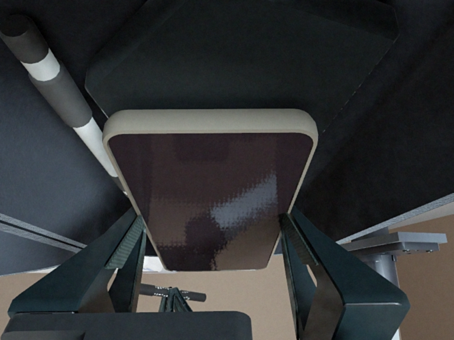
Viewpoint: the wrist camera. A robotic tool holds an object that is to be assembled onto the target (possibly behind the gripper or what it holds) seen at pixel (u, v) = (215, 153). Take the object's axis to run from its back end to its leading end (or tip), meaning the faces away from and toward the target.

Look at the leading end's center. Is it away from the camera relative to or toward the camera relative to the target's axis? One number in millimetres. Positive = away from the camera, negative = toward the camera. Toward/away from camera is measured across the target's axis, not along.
27.0

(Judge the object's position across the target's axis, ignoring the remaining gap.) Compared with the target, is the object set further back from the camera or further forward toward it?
Further back

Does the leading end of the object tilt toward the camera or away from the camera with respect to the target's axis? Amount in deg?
away, 12.4°

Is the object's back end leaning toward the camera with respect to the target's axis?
yes

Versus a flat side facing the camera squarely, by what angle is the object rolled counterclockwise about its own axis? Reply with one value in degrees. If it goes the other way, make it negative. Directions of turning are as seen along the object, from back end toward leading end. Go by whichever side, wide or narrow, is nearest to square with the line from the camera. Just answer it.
1.0
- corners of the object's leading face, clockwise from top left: x=101, y=107, x=318, y=106, x=265, y=256, x=166, y=258
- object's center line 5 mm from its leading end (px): x=214, y=219
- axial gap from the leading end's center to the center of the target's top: 21.2 mm
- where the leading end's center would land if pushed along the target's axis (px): x=214, y=172
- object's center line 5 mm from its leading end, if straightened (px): x=214, y=219
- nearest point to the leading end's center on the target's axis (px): x=215, y=196
